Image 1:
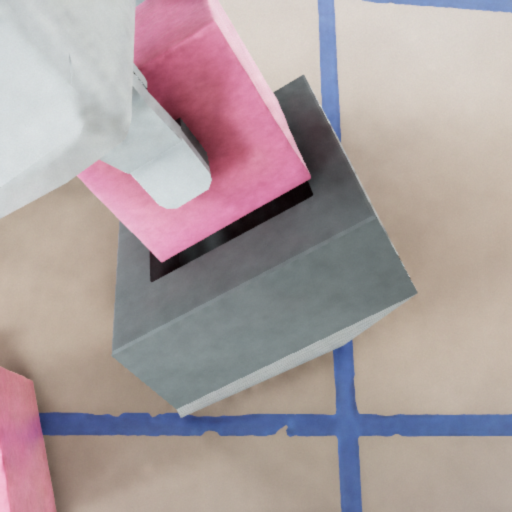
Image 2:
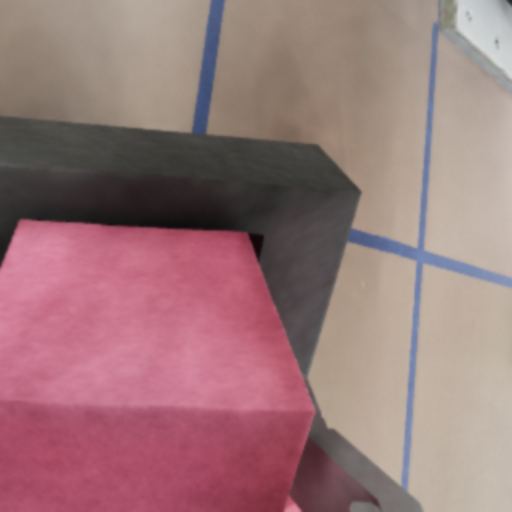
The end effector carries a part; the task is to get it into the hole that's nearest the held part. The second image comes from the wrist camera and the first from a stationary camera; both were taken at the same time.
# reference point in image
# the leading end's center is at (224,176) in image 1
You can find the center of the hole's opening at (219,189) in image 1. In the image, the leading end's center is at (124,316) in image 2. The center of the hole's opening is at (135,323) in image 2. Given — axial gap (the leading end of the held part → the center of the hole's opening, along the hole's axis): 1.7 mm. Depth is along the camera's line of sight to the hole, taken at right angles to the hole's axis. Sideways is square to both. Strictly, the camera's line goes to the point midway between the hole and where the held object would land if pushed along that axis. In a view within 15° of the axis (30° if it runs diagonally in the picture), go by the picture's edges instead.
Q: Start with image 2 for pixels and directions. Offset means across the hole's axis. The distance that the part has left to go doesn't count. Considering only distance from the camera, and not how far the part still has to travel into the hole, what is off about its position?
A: It is too close to the camera
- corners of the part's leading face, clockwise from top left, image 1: (157,174), (279,99), (312,179), (161,265)
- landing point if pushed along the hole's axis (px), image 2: (124,312)
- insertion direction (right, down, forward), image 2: [-0.05, -0.42, 0.91]
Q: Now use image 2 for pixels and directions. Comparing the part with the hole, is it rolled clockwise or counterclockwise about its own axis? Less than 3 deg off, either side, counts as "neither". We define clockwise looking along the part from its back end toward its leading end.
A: neither
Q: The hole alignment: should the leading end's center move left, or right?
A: right
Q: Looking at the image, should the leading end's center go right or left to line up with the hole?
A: right
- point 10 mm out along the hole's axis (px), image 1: (205,169)
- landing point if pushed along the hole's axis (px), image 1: (227,179)
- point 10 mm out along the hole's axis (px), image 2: (135,348)
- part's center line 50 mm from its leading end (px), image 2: (124,484)
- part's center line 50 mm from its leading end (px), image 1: (140,66)
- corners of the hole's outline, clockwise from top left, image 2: (23,217), (264,234), (226,410), (22,401)
